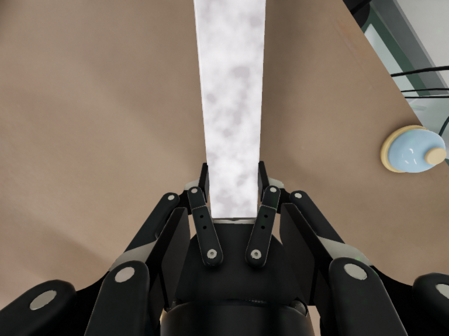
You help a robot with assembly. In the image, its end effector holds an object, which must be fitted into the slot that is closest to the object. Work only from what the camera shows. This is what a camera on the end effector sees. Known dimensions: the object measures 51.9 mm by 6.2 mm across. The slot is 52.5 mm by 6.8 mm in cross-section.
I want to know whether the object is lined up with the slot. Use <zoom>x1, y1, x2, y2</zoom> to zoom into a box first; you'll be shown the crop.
<zoom>110, 10, 330, 230</zoom>
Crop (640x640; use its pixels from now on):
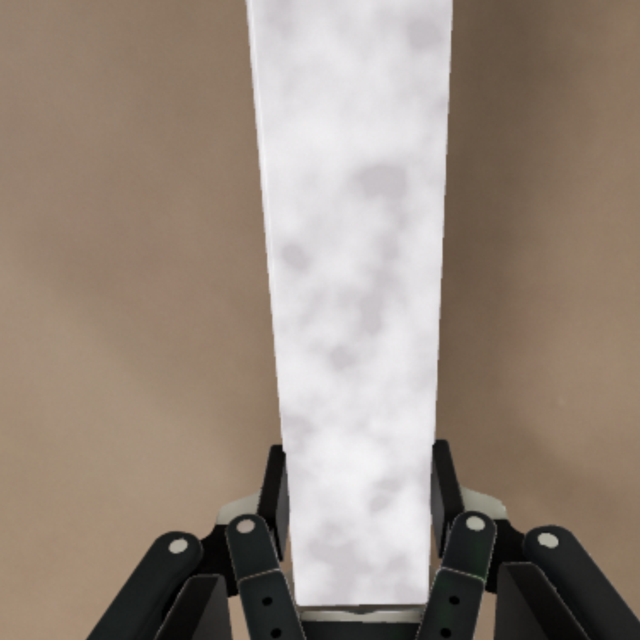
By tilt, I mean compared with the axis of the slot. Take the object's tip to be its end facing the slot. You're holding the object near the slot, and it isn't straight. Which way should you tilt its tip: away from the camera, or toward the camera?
away
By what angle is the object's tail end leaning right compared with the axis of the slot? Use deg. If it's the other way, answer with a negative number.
+1
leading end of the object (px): (361, 601)
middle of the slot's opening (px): (362, 616)
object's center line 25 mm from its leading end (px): (360, 548)
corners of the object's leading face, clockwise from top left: (297, 597), (425, 595), (428, 605), (295, 607)
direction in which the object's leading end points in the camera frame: [0.04, 0.92, 0.39]
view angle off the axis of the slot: 40 degrees
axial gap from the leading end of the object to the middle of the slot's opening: 8 mm
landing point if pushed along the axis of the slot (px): (361, 616)
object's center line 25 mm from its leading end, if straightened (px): (359, 555)
